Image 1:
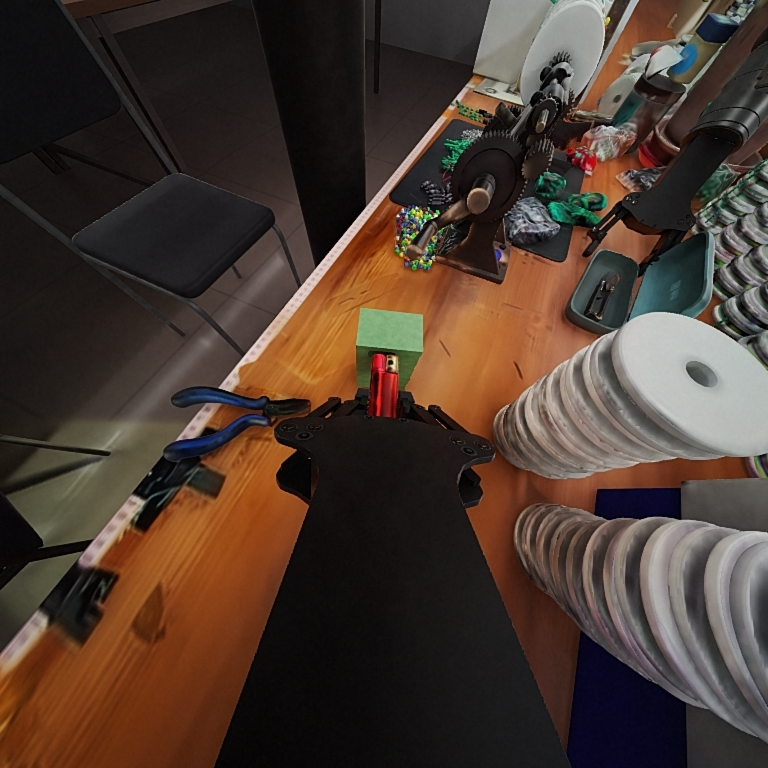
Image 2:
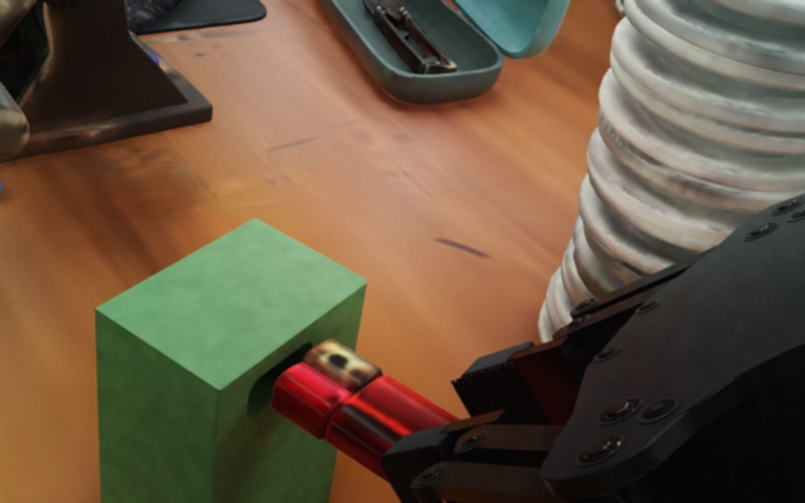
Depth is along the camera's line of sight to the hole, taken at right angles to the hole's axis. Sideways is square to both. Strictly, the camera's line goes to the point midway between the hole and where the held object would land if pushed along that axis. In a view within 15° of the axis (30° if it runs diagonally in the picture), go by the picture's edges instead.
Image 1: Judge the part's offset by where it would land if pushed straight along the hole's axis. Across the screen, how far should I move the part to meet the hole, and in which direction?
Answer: 3.4 mm to the left

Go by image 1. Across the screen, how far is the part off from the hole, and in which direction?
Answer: 3.4 mm to the right

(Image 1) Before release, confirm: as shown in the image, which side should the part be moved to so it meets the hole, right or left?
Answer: Left

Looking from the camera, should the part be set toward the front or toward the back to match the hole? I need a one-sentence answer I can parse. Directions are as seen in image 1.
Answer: It should be set toward the back.

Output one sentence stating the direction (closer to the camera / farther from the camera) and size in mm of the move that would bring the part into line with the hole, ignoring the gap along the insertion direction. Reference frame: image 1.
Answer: Move it 1.8 mm farther from the camera.
